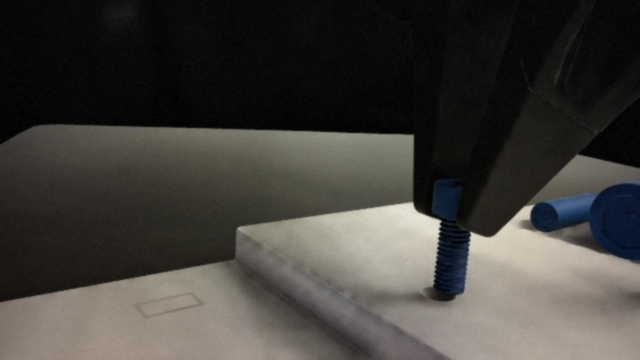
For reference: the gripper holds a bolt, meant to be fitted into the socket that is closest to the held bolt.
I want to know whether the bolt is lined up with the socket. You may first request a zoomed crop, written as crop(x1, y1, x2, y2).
crop(360, 190, 510, 340)
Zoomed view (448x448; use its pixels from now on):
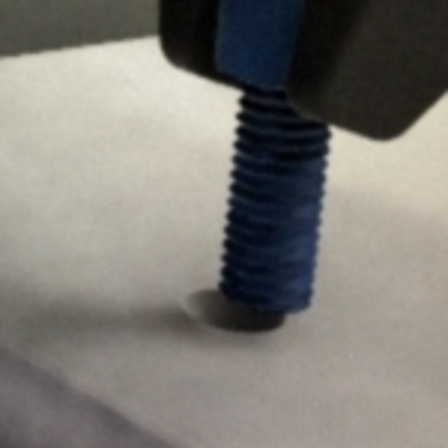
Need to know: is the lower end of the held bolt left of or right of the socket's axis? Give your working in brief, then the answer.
Bottom at (264, 296), socket at (233, 309)
Gap along the axis ≈ 2.9 mm
Pushed straight in, it lands at (260, 327)
Its miss has a component of 29.5 px right
Scale that way ≈ 11.54 px/mm
Offset = 29.5 / 11.54 = 2.6 mm
So: Right
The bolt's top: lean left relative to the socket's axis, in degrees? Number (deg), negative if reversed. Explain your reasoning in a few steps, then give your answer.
Bottom at (264, 296)
20 mm back along its center line: (288, 77)
If it were straight, that would be at (292, 79)
The difference has a component of 4.1 px left
At about 12.11 px/mm, that's 4.1 / 12.11 = 0.3 mm
Its top leans asin(0.3 / 20) = 1° that way, so its bottom points right
So: 1
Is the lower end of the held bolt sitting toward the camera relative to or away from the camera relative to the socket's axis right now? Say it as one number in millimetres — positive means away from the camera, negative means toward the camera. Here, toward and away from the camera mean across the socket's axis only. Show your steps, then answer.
Bottom at (264, 296), socket at (233, 309)
Gap along the axis ≈ 2.9 mm
Pushed straight in, it lands at (260, 327)
Its miss has a component of 12.7 px toward the camera
Scale that way ≈ 4.49 px/mm
Offset = 12.7 / 4.49 = 2.8 mm
So: -2.8
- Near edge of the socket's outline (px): (230, 329)
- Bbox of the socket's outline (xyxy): [183, 288, 283, 330]
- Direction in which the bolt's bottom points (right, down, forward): [-0.05, 0.98, 0.19]
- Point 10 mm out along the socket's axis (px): (246, 205)
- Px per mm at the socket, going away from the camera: 4.4
